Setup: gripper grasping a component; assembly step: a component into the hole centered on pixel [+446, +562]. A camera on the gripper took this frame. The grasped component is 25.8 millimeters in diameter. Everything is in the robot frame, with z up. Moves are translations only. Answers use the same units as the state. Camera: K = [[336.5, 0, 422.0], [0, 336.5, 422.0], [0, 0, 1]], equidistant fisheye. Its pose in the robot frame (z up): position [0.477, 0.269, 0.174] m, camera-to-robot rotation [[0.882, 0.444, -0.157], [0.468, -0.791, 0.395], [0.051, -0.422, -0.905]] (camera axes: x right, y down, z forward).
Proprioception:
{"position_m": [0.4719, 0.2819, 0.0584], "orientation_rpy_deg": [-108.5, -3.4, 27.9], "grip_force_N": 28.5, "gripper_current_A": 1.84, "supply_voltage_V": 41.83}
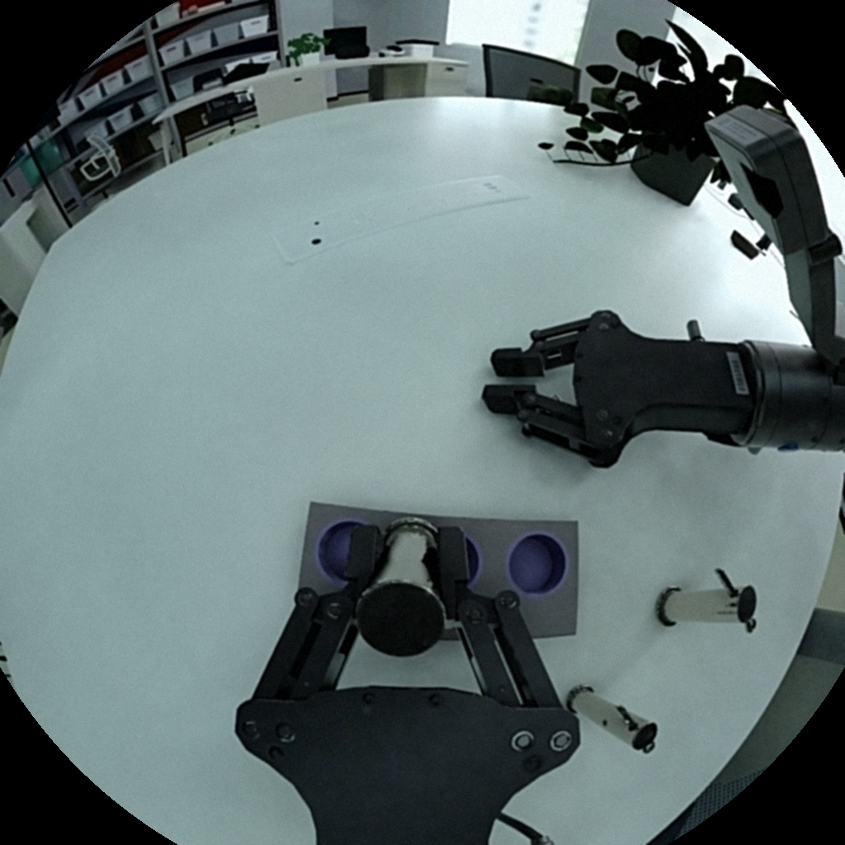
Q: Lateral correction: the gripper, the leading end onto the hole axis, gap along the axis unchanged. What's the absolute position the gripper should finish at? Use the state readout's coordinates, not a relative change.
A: [0.4875, 0.2839, 0.0584]
